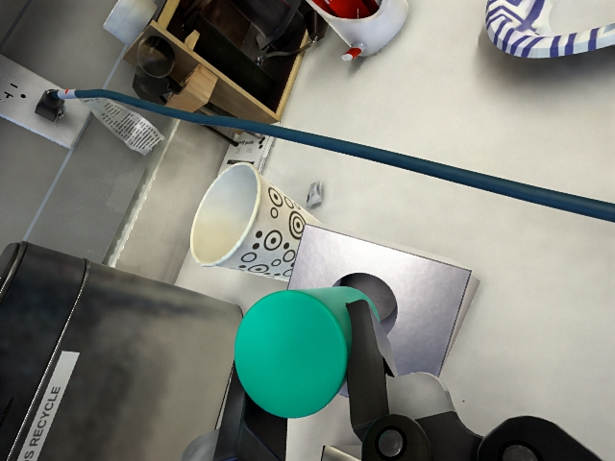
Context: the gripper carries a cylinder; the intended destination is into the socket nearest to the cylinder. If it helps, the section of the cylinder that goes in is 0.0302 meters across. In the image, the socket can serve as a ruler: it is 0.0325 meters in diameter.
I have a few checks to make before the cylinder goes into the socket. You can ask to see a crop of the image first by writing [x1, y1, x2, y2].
[170, 171, 460, 461]
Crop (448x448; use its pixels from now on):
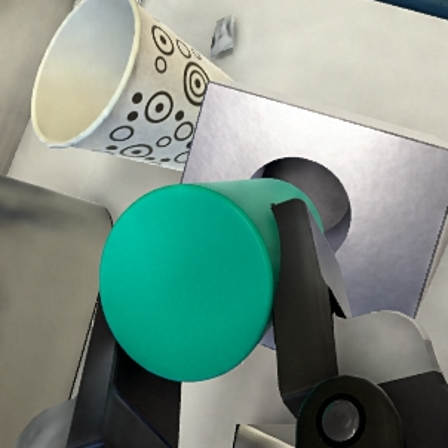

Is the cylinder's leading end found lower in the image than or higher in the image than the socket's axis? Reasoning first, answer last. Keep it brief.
Leading end at (267, 236), socket at (294, 212)
Gap along the axis ≈ 18.9 mm
Pushed straight in, it lands at (277, 219)
Its miss has a component of 8.3 px down in the image
Scale that way ≈ 3.38 px/mm
Offset = 8.3 / 3.38 = 2.5 mm
Answer: Lower

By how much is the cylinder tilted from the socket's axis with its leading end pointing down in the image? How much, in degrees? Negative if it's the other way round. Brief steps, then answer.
Leading end at (267, 236)
50 mm back along its center line: (200, 267)
If it were straight, that would be at (223, 311)
The difference has a component of 40.7 px up in the image
At about 5.69 px/mm, that's 40.7 / 5.69 = 7.2 mm
Its rear end leans asin(7.2 / 50) = 8° that way, so its leading end points down in the image
Answer: +8

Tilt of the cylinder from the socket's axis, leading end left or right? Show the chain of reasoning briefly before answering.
Leading end at (267, 236)
50 mm back along its center line: (200, 267)
If it were straight, that would be at (223, 311)
The difference has a component of 24.6 px left
At about 5.54 px/mm, that's 24.6 / 5.54 = 4.4 mm
Its rear end leans asin(4.4 / 50) = 5° that way, so its leading end points right
Answer: Right

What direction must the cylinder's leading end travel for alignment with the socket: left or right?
Right

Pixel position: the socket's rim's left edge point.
(239, 208)

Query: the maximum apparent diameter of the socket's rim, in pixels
113 px

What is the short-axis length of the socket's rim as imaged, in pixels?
107 px

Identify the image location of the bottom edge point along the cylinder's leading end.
(265, 295)

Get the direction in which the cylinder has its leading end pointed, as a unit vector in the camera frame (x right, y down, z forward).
[0.33, 0.14, 0.93]

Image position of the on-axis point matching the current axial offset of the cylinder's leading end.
(286, 227)
